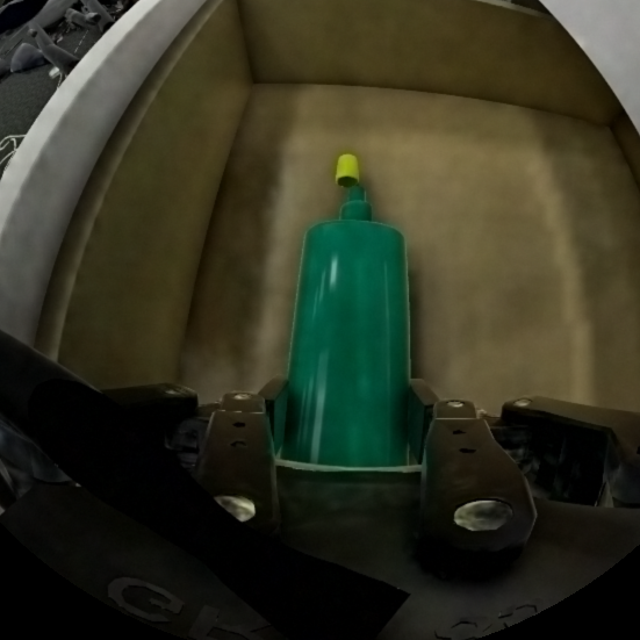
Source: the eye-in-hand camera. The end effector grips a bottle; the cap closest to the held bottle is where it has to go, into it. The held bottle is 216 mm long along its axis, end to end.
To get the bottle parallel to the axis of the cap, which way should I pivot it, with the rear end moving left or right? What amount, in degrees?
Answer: right, 1 deg
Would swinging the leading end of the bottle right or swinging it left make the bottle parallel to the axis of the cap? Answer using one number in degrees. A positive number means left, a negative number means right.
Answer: 1
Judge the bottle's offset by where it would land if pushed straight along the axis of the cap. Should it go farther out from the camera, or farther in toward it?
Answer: Farther in toward the camera, 3.6 mm.
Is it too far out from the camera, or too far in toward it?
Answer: Too far out from the camera, 3.6 mm.
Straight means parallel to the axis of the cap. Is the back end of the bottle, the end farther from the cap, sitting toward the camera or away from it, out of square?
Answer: Toward the camera
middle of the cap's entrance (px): (347, 181)
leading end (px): (356, 191)
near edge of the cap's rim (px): (347, 176)
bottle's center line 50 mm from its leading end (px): (354, 282)
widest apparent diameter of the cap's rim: 19 px
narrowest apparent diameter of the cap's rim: 10 px
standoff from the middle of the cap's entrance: 3.2 mm
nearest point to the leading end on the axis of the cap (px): (347, 187)
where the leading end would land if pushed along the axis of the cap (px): (356, 185)
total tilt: 7 deg
